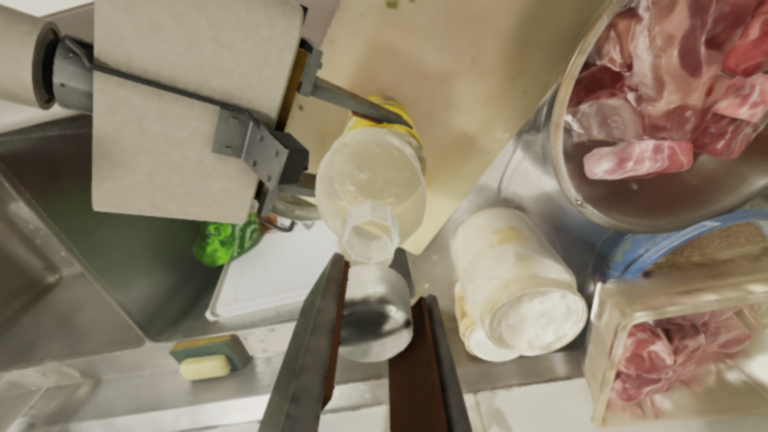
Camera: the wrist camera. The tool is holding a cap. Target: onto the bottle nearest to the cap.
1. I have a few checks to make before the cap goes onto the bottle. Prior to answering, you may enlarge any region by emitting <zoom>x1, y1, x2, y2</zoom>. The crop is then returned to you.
<zoom>270, 180, 480, 390</zoom>
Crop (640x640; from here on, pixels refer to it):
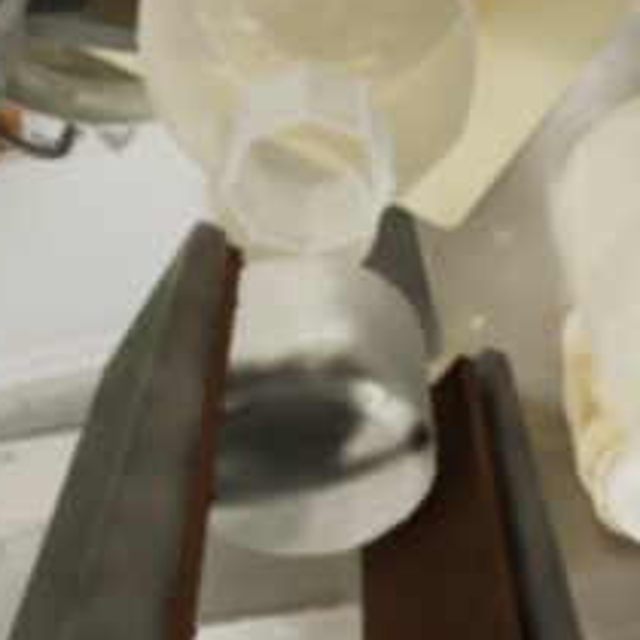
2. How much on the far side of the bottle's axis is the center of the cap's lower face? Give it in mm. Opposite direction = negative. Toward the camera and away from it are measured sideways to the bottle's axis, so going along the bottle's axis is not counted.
9
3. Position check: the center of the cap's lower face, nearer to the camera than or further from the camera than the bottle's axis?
further
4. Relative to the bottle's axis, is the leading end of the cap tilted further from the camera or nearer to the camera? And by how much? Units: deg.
nearer, 1 degree
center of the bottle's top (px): (307, 187)
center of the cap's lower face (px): (304, 347)
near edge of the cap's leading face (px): (308, 254)
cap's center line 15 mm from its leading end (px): (301, 443)
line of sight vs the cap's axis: 45 degrees
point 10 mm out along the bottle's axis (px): (305, 230)
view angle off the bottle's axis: 35 degrees
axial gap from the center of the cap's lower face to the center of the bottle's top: 22 mm
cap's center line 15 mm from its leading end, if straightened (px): (301, 442)
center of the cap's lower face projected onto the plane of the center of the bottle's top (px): (308, 238)
